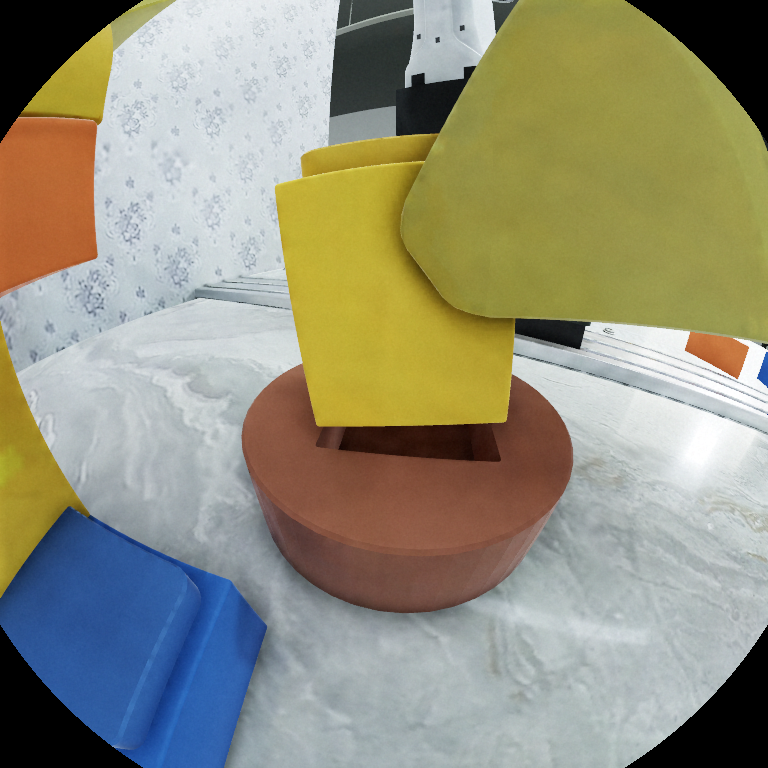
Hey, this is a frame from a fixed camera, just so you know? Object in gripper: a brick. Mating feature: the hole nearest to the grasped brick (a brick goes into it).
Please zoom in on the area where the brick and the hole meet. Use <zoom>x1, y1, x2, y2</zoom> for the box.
<zoom>190, 50, 650, 510</zoom>
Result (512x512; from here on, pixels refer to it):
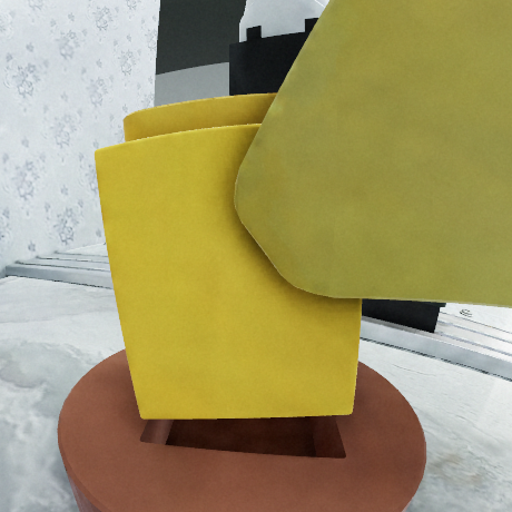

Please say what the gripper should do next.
Swing the brick's top 7° right, pivoting on its leading end. Then slide it straight in.

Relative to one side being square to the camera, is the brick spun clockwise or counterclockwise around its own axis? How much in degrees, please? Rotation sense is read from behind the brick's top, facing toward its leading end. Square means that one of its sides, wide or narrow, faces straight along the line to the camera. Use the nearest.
3° clockwise

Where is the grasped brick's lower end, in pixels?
(247, 369)

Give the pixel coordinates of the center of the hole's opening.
(246, 395)

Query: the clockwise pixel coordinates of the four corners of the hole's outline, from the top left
(178, 353), (317, 364), (347, 458), (138, 441)

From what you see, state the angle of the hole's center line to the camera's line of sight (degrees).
58

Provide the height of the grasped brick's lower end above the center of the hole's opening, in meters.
0.0056

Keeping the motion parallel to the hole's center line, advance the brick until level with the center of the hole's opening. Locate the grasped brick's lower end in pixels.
(245, 395)

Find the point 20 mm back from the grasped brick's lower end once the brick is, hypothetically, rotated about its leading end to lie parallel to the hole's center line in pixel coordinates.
(256, 260)
